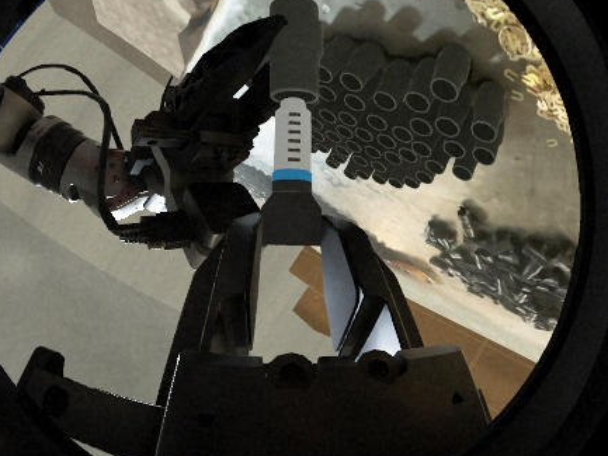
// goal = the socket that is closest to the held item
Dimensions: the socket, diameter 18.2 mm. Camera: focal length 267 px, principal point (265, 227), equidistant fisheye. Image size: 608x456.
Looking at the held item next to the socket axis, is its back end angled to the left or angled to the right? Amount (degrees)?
0°
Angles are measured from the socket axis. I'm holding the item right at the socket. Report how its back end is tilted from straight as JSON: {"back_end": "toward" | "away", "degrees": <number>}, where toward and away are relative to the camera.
{"back_end": "toward", "degrees": 8}
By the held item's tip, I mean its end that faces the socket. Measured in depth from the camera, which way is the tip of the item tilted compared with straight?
Away from the camera
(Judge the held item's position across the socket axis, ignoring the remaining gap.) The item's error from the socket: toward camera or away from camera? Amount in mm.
Toward camera, 3.5 mm.
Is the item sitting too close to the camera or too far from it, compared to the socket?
Too close
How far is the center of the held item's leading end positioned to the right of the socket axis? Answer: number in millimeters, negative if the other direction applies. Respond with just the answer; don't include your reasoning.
-0.6
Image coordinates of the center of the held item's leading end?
(293, 102)
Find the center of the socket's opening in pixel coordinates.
(294, 98)
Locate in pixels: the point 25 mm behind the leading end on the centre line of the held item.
(292, 160)
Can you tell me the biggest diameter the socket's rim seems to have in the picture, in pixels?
43
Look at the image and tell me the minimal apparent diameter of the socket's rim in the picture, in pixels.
14
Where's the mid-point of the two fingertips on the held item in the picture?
(291, 218)
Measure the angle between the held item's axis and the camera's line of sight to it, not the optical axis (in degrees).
63
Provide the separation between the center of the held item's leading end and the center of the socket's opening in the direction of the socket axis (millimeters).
3.4
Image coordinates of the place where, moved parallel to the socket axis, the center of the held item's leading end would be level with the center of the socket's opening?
(293, 95)
